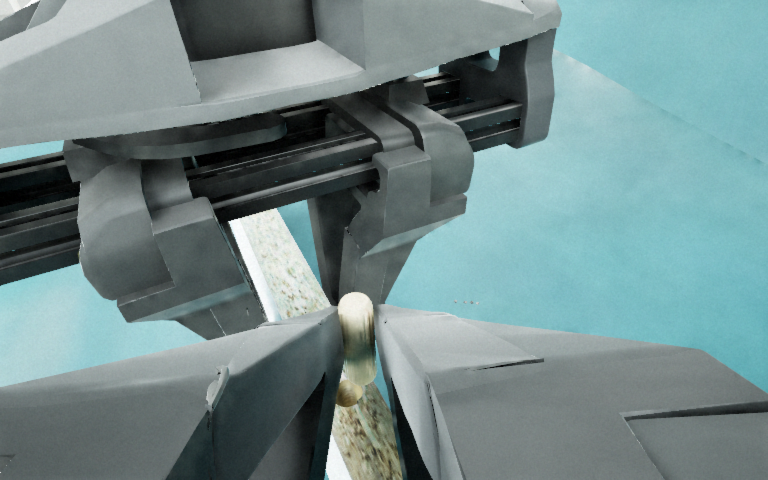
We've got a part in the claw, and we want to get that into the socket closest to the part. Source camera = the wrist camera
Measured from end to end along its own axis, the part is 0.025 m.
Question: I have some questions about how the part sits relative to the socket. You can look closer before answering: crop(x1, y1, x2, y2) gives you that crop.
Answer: crop(290, 300, 470, 480)
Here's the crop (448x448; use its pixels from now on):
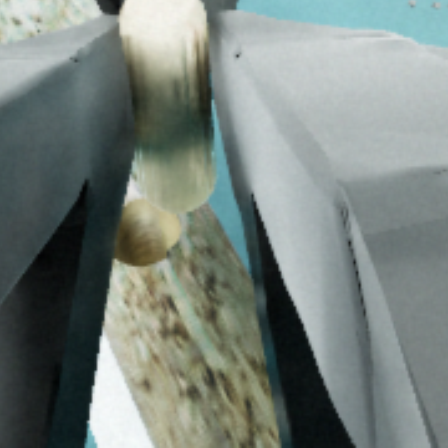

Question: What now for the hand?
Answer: Tilt the part's rear end 6° toward the camera, pivoting on its leading end. Shift the part 4 mm left and 1 mm away from the camera. Then slide it straight in.

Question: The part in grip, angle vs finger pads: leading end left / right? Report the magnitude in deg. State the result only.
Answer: 0°

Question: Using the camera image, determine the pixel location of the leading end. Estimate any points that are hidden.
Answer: [178, 191]

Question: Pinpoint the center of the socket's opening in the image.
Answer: [143, 231]

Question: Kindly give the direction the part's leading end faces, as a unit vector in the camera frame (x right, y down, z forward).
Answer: [0.04, 0.85, 0.52]

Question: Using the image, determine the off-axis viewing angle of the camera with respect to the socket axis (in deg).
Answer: 35°

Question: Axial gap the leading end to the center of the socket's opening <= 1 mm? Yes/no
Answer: no

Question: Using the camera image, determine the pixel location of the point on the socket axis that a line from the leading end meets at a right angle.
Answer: [138, 190]

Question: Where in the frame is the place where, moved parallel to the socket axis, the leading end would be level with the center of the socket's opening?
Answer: [182, 232]
